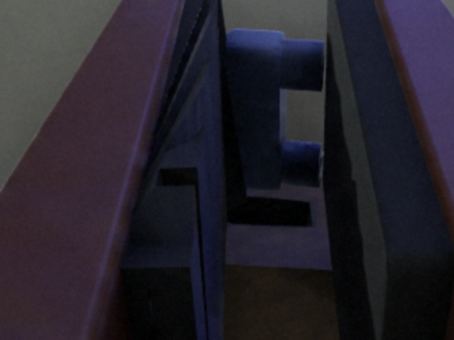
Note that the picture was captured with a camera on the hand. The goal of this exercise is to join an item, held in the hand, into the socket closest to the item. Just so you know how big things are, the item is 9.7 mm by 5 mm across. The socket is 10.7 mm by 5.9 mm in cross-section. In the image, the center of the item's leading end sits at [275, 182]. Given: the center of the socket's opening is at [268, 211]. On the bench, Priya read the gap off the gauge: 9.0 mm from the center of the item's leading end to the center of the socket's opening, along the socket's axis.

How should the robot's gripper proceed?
Tilt the item's tail end 5.5° right and 11.8° farther from the camera, pivoting on its leading end. Twist it 9.7° counterclockwise, as seen from its tail end. Shift the item 7.6 mm farther from the camera. Then push it straight in.
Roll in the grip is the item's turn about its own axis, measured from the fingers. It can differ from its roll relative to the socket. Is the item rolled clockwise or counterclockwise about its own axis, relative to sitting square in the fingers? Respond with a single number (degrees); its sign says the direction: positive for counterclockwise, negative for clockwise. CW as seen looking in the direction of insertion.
-8.3
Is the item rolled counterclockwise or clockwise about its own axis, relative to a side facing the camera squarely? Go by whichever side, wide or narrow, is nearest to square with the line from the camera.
Clockwise
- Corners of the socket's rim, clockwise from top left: [226, 195], [309, 200], [313, 228], [225, 223]
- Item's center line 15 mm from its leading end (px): [272, 67]
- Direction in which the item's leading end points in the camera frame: [0.03, 0.84, 0.54]
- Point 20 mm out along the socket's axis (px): [284, 62]
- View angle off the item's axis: 46.5°
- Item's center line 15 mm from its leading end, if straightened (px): [289, 54]
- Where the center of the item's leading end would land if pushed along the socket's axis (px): [268, 250]
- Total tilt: 13.0°
